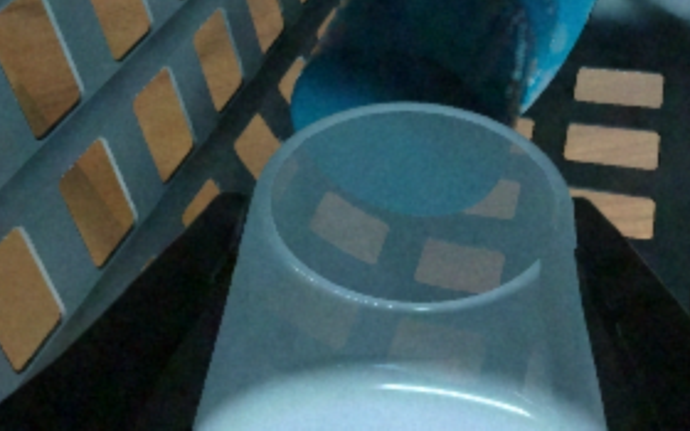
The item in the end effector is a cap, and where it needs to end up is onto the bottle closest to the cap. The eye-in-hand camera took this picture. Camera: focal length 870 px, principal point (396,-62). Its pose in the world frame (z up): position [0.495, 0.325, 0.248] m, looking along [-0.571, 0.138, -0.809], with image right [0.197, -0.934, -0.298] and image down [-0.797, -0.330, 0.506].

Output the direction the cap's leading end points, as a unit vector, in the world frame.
[-0.03, 0.24, -0.97]
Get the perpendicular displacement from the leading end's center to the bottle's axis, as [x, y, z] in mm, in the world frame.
[-0.9, 5.1, 0.0]
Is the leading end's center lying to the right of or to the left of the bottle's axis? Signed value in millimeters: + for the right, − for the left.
5.1
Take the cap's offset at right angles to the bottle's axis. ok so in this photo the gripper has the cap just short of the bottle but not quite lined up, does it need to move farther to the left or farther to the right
farther to the left
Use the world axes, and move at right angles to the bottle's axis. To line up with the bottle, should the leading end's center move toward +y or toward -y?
+y
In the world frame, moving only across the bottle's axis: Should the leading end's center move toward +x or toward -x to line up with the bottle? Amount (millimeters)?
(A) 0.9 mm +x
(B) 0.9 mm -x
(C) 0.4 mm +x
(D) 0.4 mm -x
B
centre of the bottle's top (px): (391,142)
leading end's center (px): (412,215)
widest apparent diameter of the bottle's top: 228 px
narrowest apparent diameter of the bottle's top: 155 px
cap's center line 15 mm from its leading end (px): (405,351)
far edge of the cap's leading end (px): (374,307)
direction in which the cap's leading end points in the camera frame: [0.06, -0.54, 0.84]
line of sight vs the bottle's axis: 47.9°
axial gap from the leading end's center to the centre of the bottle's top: 9.2 mm
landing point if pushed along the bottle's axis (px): (435,153)
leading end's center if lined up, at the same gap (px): (365,202)
